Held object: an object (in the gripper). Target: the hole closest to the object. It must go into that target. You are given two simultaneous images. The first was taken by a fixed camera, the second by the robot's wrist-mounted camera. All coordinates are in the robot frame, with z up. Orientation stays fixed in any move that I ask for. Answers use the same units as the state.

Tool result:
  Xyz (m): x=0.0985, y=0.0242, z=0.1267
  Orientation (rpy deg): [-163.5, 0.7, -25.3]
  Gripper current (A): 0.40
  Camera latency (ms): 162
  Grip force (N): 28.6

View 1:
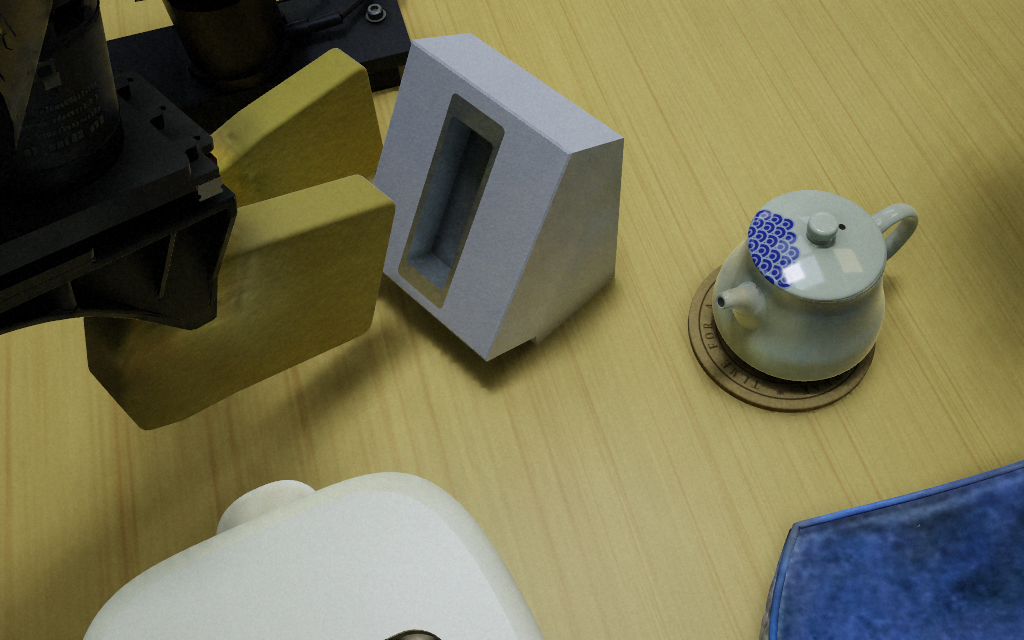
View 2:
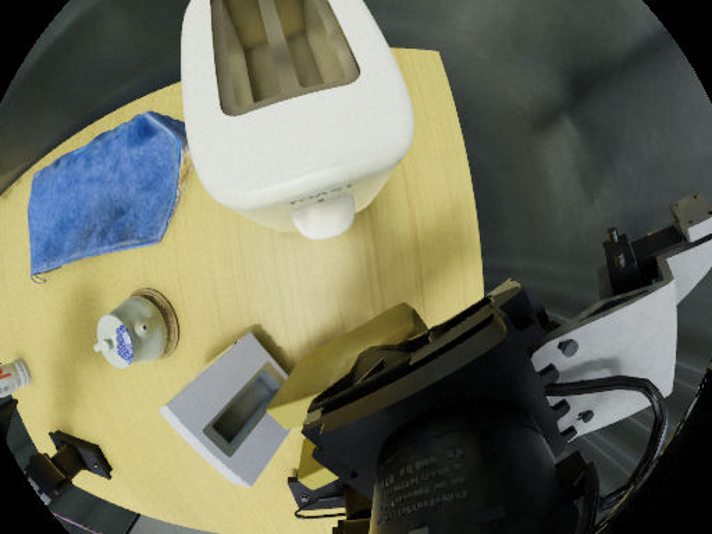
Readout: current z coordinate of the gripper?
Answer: 0.1267 m
